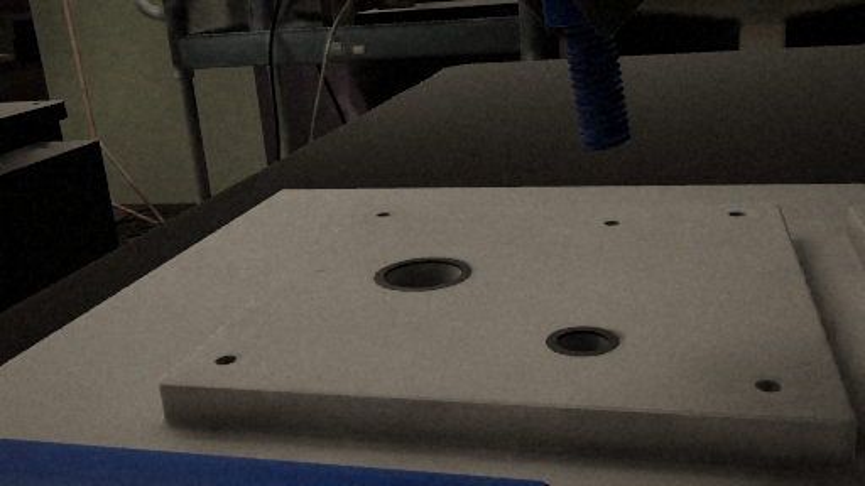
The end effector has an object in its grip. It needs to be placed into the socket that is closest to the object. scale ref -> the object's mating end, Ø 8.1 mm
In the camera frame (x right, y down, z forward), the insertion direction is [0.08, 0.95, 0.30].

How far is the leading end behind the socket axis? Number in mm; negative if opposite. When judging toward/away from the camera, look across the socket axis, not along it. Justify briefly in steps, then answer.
Leading end at (606, 143), socket at (582, 340)
Gap along the axis ≈ 34.0 mm
Pushed straight in, it lands at (609, 336)
Its miss has a component of 4.7 px away from the viewer
Scale that way ≈ 2.4 px/mm
Offset = 4.7 / 2.4 = 2.0 mm
Final answer: 2.0

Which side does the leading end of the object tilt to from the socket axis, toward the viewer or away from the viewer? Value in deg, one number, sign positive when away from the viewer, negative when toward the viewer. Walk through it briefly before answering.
If it were straight, the object would be seen about 78° from end-on
It's seen about 76° from end-on
Its tail end leans 78 - 76 = 2° toward the viewer, so its leading end points away from the viewer
Final answer: 2

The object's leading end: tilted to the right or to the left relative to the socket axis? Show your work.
Leading end at (606, 143)
10 mm back along its center line: (596, 82)
If it were straight, that would be at (604, 81)
The difference has a component of 8.2 px to the left
At about 6.44 px/mm, that's 8.2 / 6.44 = 1.3 mm
Its tail end leans asin(1.3 / 10) = 7° that way, so its leading end points to the right
Final answer: Right

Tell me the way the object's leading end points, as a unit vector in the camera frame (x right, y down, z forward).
[0.21, 0.93, 0.31]

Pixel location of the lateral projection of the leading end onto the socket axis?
(576, 147)

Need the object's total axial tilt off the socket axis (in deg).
8°
